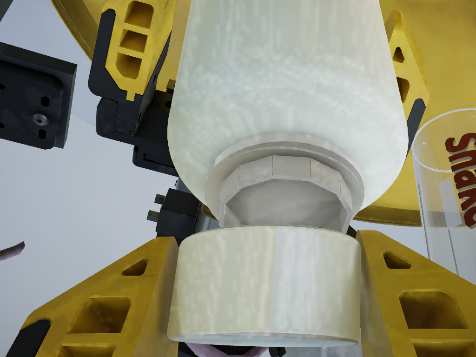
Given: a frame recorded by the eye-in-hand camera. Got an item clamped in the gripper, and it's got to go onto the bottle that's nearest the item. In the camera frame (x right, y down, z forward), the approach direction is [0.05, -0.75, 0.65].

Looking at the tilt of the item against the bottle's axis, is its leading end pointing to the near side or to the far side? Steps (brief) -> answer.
If it were straight, the item would be seen about 56° from end-on
It's seen about 77° from end-on
Its rear end leans 77 - 56 = 21° to the far side, so its leading end points to the near side
Final answer: Near side
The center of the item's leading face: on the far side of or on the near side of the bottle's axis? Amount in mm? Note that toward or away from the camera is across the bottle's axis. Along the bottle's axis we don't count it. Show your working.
Leading end at x=269, y=244, bottle at x=285, y=218
Gap along the axis ≈ 12.0 mm
Pushed straight on, it lands at x=270, y=205
Its miss has a component of 13.0 px to the near side
Scale that way ≈ 2.29 px/mm
Offset = 13.0 / 2.29 = 5.7 mm
Final answer: 5.7 mm to the near side
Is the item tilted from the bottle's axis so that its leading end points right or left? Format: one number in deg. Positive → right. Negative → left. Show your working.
Leading end at x=269, y=244
20 mm back along its center line: x=268, y=328
If it were straight, that would be at x=268, y=319
The difference has a component of 0.2 px left
At about 4.39 px/mm, that's 0.2 / 4.39 = 0.0 mm
Its rear end leans asin(0.0 / 20) = 0° that way
Final answer: 0
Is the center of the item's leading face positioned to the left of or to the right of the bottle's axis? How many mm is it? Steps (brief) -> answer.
Leading end at x=269, y=244, bottle at x=285, y=218
Gap along the axis ≈ 12.0 mm
Pushed straight on, it lands at x=270, y=205
Its miss has a component of 15.2 px left
Scale that way ≈ 3.78 px/mm
Offset = 15.2 / 3.78 = 4.0 mm
Final answer: 4.0 mm left
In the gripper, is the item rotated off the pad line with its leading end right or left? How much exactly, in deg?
1 deg right
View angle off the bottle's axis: 53 deg
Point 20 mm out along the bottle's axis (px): x=285, y=284
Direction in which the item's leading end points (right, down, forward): [0.03, -0.94, 0.34]
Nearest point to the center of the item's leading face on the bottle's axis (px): x=285, y=256
